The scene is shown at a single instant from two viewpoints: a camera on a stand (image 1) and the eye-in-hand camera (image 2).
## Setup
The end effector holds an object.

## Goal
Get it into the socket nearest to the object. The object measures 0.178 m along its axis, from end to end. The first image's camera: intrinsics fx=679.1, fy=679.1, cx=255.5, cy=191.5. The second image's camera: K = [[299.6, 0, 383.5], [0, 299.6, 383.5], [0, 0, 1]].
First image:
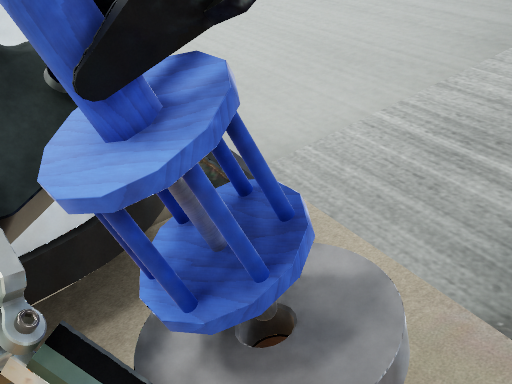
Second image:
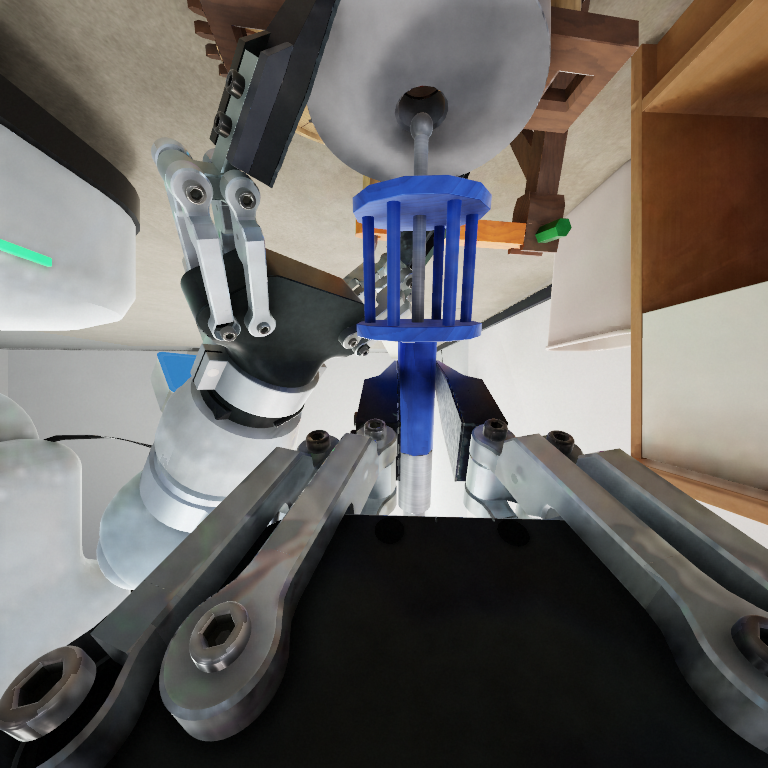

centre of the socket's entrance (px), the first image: (265, 324)
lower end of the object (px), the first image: (269, 315)
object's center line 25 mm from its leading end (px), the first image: (231, 261)
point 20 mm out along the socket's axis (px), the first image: (250, 271)
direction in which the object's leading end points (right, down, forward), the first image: [0.42, 0.69, 0.59]
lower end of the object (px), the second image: (421, 113)
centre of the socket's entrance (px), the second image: (421, 111)
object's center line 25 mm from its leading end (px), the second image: (420, 195)
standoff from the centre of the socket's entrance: 3 mm
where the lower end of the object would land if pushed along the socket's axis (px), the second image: (421, 106)
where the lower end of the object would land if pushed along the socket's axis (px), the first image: (270, 321)
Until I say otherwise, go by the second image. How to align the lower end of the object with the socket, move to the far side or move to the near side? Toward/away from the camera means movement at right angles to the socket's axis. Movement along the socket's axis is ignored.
far side
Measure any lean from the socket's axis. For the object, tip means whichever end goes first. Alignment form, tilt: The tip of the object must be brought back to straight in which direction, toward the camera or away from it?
The tip must be brought back 15° away from the camera.
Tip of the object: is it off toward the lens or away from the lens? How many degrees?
Toward the lens, 15°
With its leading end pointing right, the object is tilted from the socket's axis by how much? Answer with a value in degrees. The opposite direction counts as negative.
1
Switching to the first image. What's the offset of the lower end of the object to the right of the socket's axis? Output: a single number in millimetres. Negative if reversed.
2
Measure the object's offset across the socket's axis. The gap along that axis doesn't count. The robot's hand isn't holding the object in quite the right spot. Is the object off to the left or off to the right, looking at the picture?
It's off to the right.
